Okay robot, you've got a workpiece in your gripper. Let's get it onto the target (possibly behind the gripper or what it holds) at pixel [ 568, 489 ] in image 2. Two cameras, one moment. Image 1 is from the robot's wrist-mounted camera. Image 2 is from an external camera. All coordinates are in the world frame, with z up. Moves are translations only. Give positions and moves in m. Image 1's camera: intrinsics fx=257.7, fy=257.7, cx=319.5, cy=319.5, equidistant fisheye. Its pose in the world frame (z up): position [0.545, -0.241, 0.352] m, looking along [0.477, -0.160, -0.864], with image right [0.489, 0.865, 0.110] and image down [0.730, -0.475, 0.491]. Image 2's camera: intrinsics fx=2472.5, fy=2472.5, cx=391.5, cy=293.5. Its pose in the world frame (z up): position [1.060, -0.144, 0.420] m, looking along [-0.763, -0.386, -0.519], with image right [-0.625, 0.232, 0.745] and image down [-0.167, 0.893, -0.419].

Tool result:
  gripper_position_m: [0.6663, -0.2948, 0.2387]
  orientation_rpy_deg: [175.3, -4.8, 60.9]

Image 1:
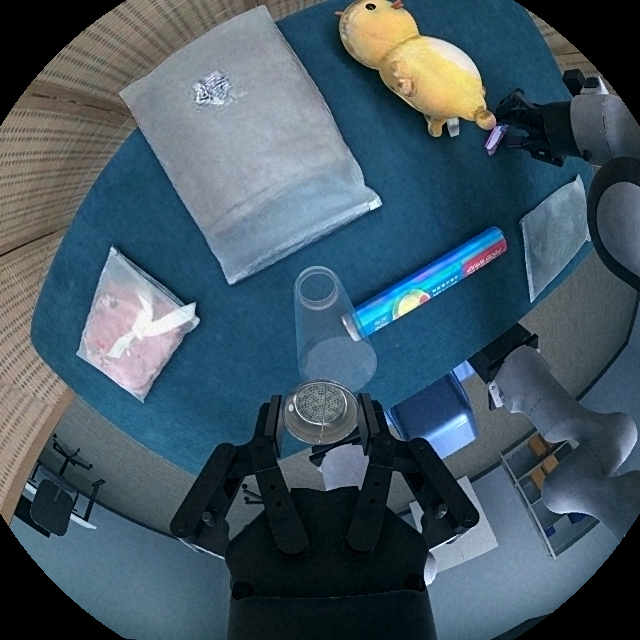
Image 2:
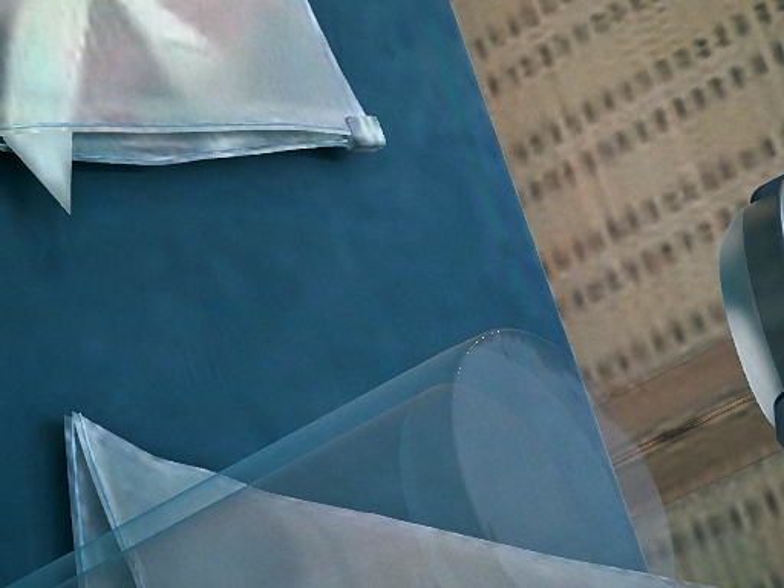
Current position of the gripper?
[0.6663, -0.2948, 0.2387]

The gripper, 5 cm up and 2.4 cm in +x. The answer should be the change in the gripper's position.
[0.0240, 0.0000, 0.0500]

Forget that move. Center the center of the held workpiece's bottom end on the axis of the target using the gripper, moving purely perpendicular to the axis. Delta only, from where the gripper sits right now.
[0.0125, 0.0158, 0.0000]
